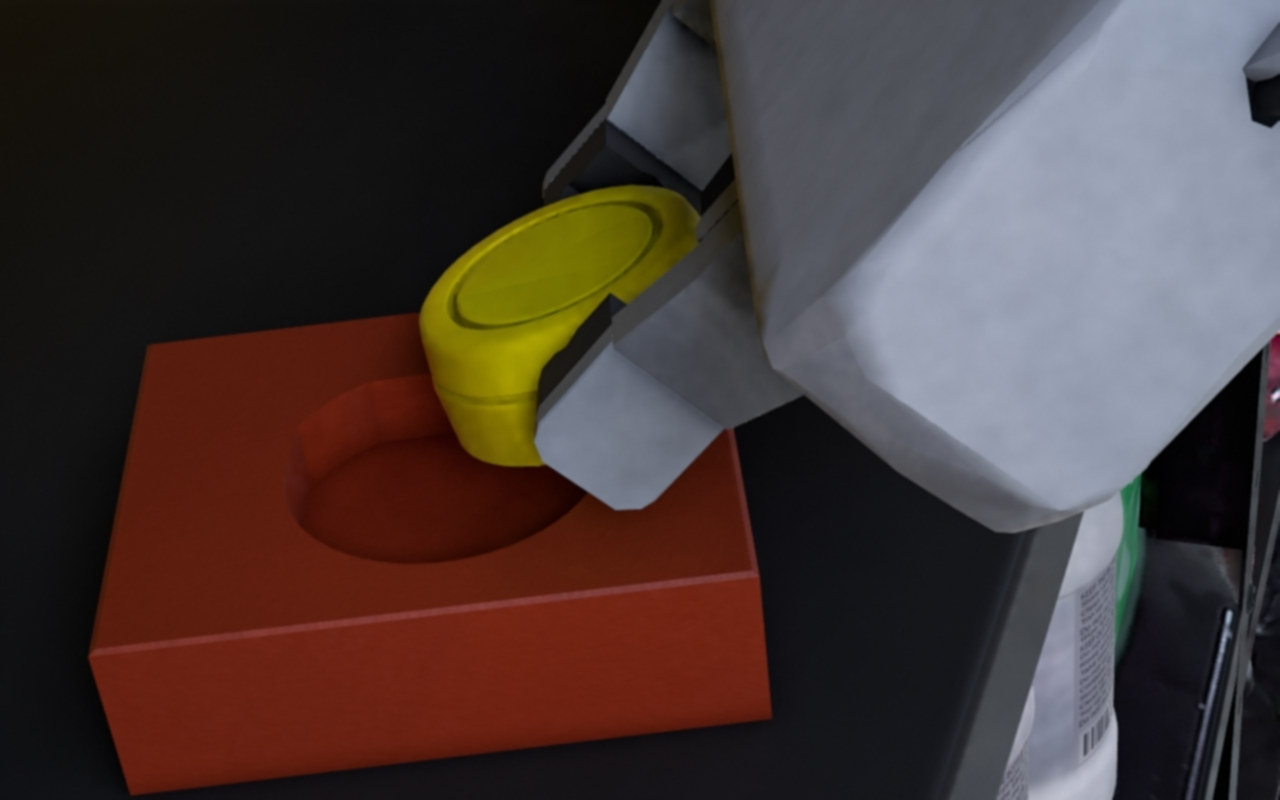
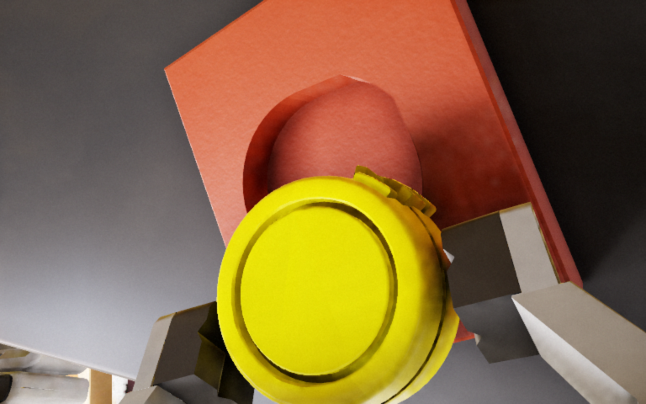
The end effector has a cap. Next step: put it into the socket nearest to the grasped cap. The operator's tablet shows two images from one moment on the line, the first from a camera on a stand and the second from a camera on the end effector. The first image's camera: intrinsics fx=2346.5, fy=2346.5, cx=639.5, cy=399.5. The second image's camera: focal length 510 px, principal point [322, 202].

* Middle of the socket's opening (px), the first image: [438, 458]
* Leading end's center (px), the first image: [599, 371]
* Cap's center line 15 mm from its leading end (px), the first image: [556, 280]
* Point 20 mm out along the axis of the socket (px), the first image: [416, 339]
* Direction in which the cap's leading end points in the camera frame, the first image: [0.38, 0.81, 0.46]
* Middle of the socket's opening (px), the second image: [326, 181]
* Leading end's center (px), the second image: [353, 289]
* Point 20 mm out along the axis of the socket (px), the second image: [279, 185]
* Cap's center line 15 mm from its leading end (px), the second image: [320, 283]
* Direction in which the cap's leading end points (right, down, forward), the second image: [0.44, 0.22, 0.87]
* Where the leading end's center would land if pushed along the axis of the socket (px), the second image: [371, 279]
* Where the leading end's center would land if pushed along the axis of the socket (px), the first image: [606, 429]

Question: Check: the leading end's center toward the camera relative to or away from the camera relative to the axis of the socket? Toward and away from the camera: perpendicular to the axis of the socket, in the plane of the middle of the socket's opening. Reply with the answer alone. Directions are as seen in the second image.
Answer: Toward

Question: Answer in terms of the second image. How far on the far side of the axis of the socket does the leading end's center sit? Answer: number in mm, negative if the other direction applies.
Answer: -3.5

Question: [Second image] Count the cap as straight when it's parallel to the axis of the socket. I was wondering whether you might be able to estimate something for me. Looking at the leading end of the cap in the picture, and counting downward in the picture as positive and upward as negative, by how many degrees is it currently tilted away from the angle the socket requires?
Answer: +17°

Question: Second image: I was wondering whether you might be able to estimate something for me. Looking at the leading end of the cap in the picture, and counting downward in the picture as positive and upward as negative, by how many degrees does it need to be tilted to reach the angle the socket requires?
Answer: -17°

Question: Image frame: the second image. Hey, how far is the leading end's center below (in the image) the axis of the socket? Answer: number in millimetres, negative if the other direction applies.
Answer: 23.6

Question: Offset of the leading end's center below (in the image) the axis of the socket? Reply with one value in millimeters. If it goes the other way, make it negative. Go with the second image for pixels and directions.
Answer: 23.6

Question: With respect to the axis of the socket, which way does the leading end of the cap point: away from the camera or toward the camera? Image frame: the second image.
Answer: Away

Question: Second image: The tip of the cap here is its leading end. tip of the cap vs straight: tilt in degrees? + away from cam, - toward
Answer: +5°

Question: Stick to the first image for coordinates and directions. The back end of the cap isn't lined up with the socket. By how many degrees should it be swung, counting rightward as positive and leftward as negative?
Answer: +16°
